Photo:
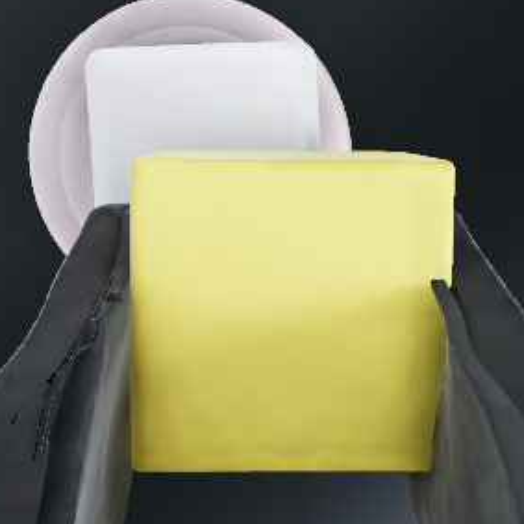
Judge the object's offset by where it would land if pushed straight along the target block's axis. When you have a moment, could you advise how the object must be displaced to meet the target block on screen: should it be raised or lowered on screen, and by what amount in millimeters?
Raised, 16.3 mm
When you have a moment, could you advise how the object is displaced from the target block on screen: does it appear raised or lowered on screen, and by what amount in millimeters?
Lowered, 16.3 mm
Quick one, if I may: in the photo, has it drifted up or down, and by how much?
Down, 16.3 mm
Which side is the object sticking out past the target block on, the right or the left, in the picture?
right
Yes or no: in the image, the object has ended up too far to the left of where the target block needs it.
No
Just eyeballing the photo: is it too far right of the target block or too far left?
It's too far right.
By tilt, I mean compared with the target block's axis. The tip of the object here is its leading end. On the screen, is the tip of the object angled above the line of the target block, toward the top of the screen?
Yes
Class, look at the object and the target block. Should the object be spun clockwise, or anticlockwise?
anticlockwise
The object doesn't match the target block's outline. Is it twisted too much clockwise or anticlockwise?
clockwise
